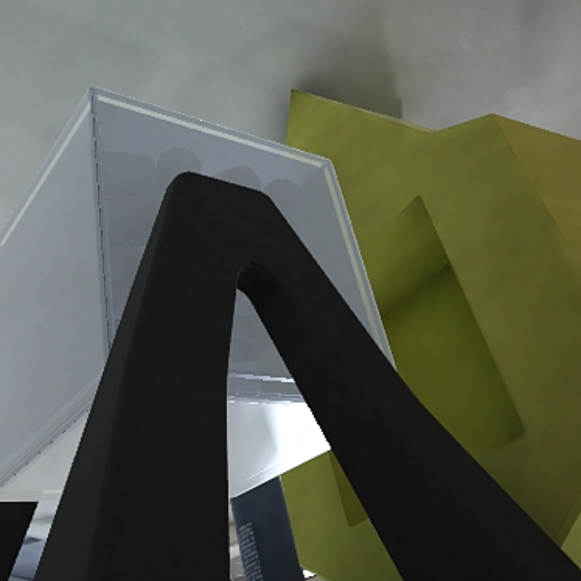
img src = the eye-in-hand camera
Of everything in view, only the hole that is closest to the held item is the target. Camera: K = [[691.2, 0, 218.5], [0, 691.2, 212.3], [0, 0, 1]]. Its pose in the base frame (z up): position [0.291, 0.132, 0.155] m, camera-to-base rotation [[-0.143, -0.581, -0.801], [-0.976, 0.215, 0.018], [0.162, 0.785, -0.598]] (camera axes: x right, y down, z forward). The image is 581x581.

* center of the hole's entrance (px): (383, 363)
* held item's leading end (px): (283, 331)
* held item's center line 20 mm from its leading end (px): (181, 317)
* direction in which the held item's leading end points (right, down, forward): [0.84, 0.19, 0.51]

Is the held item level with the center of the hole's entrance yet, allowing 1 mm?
no
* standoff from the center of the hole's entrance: 22.0 mm
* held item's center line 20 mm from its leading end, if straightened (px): (176, 321)
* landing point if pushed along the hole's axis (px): (384, 341)

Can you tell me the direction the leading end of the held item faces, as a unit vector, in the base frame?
[-0.64, -0.76, -0.02]

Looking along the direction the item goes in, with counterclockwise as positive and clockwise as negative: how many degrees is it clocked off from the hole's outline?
-4°

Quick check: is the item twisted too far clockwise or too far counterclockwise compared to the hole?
clockwise

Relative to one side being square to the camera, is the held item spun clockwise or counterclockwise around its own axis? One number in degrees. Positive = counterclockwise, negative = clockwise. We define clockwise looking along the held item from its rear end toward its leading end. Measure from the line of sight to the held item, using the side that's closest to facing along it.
30

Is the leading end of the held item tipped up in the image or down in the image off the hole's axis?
down

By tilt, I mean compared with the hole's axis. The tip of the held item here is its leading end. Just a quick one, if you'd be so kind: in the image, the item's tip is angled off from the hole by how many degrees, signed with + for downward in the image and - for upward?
+2°

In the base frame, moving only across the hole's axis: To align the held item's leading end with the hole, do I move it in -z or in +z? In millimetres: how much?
3.5 mm +z

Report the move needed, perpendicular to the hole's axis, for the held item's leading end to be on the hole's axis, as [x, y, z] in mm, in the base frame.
[-1.6, 1.1, 3.5]

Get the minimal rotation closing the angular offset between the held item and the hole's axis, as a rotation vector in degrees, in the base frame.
[-1, 1, 5]

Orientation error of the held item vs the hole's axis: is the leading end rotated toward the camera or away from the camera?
away
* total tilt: 5°
